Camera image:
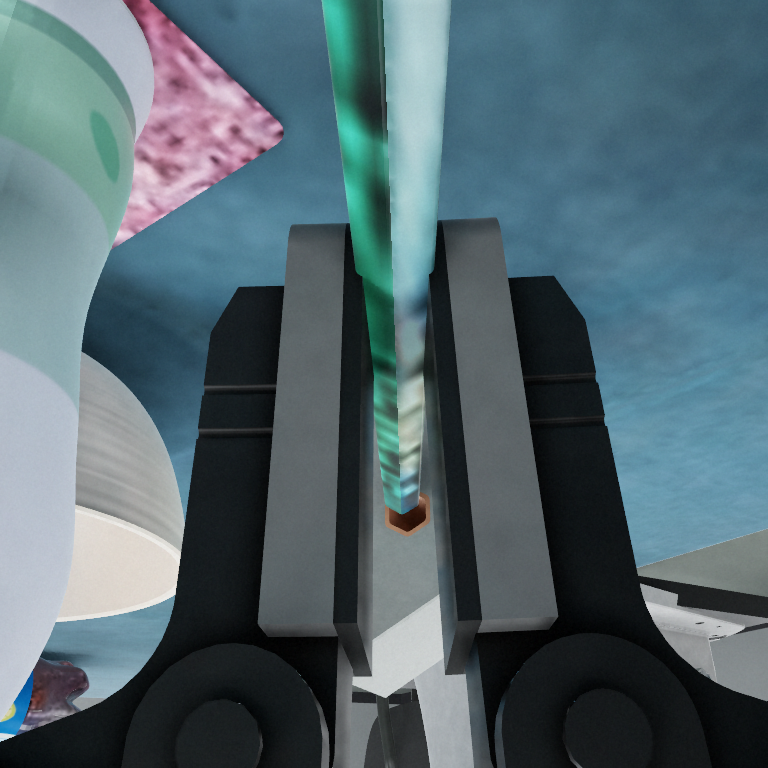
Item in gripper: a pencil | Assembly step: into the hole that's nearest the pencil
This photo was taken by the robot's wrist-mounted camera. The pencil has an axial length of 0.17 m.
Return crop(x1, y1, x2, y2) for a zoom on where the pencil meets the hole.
crop(290, 410, 450, 570)
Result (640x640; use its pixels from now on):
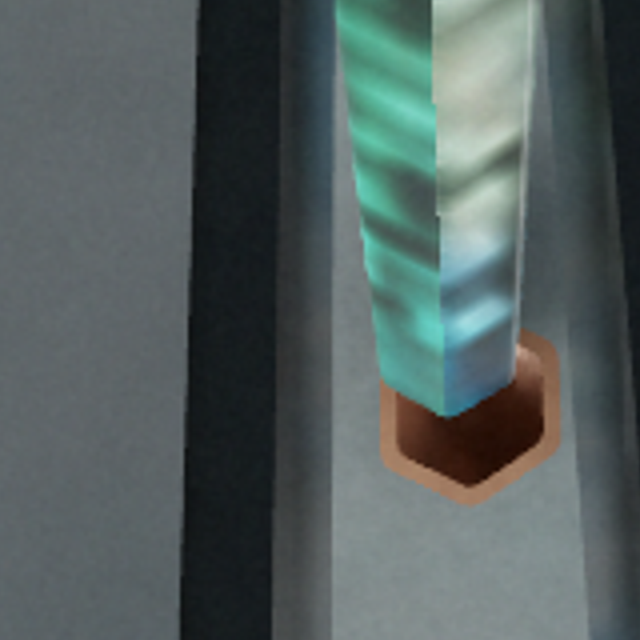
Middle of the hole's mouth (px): [469, 404]
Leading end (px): [447, 344]
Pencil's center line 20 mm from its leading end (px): [444, 240]
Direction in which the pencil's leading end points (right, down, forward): [0.03, 0.37, 0.93]
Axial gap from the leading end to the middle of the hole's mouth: 3.4 mm
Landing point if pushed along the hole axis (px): [464, 367]
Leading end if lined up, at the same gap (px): [451, 382]

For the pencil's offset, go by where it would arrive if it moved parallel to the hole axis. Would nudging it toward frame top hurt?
Yes

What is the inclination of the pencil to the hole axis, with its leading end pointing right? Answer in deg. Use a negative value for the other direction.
-15

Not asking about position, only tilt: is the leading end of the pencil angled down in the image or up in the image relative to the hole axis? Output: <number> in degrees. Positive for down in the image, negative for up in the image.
-7

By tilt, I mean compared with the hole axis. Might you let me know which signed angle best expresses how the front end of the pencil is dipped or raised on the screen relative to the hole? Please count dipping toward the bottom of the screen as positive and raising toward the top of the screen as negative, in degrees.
-7°
